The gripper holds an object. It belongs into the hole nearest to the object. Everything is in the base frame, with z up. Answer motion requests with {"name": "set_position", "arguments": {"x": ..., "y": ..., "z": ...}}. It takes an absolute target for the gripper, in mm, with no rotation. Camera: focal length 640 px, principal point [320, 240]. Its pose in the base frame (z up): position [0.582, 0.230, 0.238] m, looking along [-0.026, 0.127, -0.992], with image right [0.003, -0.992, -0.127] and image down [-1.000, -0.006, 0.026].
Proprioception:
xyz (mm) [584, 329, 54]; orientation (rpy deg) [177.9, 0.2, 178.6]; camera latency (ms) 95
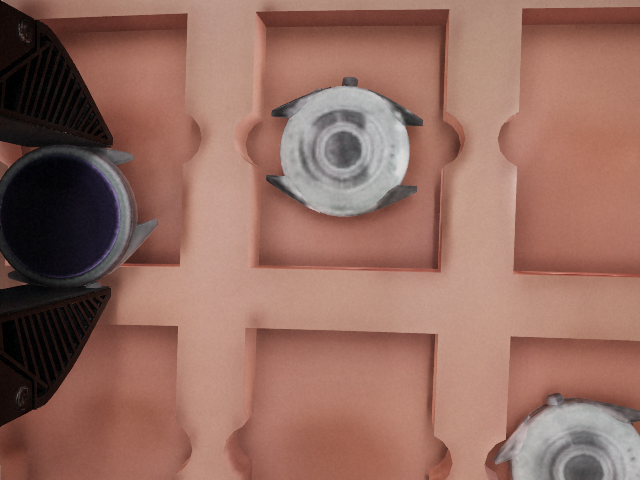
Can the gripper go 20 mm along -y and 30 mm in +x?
{"name": "set_position", "arguments": {"x": 614, "y": 309, "z": 54}}
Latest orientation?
[177.9, 0.2, 178.6]
